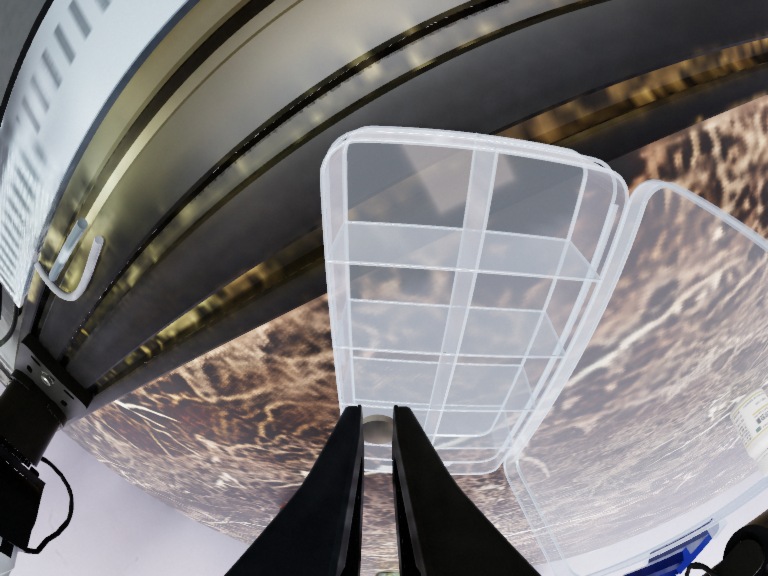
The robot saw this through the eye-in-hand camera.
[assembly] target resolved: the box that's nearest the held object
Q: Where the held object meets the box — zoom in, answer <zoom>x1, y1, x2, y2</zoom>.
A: <zoom>260, 300, 500, 540</zoom>
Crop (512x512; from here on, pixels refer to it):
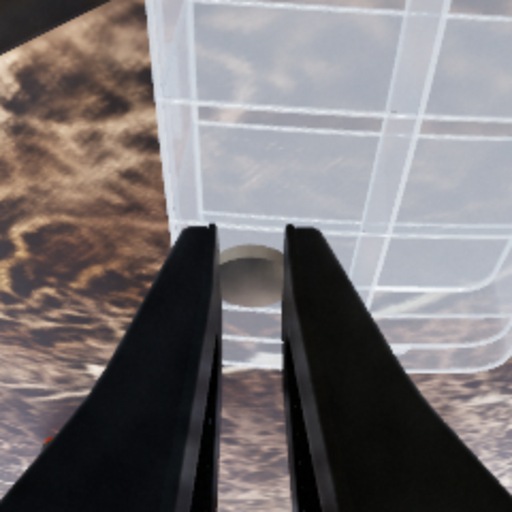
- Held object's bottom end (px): (251, 264)
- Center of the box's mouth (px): (284, 176)
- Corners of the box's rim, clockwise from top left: (162, 101), (416, 118), (386, 234), (174, 219)
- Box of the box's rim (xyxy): [162, 101, 416, 234]
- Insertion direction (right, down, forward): [0.07, -0.57, 0.82]
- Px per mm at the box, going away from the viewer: 4.9
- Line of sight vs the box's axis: 51°
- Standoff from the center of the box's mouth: 2 mm
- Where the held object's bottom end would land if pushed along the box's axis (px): (253, 252)
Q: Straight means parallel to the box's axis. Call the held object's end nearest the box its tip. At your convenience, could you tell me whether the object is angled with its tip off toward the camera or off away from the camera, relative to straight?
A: Away
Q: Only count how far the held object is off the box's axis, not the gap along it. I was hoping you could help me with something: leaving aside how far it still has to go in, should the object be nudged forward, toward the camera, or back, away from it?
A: forward
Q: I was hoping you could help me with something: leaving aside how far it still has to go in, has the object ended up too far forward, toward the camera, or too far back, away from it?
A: back
